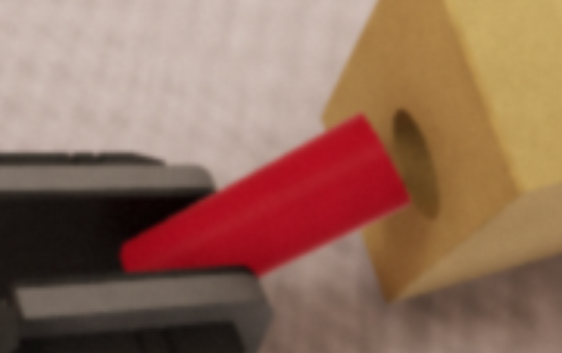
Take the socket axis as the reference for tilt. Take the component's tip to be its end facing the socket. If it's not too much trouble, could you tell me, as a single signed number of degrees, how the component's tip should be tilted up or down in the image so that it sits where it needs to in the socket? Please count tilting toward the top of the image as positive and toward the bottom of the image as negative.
-11.8°

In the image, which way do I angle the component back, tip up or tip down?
Tip down

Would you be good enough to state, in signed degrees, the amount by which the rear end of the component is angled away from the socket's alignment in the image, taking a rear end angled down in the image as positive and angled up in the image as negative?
+11.8°

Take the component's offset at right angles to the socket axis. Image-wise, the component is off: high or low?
High

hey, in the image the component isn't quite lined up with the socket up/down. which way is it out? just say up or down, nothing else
up

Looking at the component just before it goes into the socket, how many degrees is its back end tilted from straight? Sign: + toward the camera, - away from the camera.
-11.8°

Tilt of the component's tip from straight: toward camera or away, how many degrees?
Toward, 11.8°
